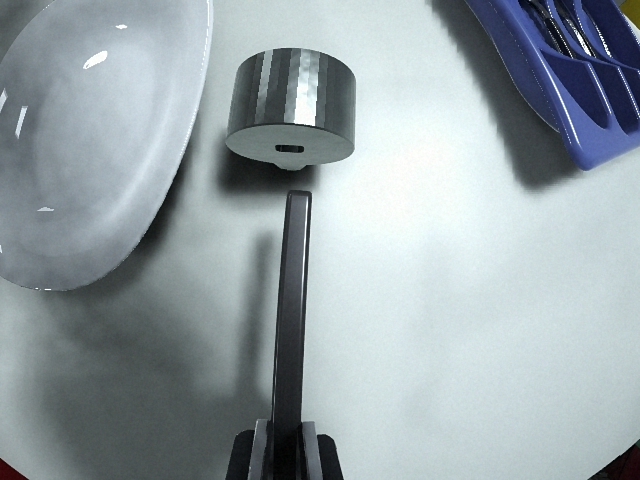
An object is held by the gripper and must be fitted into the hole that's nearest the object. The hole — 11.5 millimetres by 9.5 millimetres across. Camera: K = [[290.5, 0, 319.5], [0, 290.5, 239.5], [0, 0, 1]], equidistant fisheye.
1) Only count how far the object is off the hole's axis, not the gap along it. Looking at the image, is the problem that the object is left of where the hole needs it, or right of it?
It's right of it.

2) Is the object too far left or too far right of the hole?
right

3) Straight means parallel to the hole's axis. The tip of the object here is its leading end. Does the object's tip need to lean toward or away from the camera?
It needs to lean toward the camera.

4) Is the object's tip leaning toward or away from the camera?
It's leaning away from the camera.

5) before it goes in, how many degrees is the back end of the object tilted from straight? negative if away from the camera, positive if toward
+6.0°

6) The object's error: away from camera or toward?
Toward the camera.

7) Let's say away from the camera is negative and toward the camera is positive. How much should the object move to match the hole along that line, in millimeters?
-8.1 mm
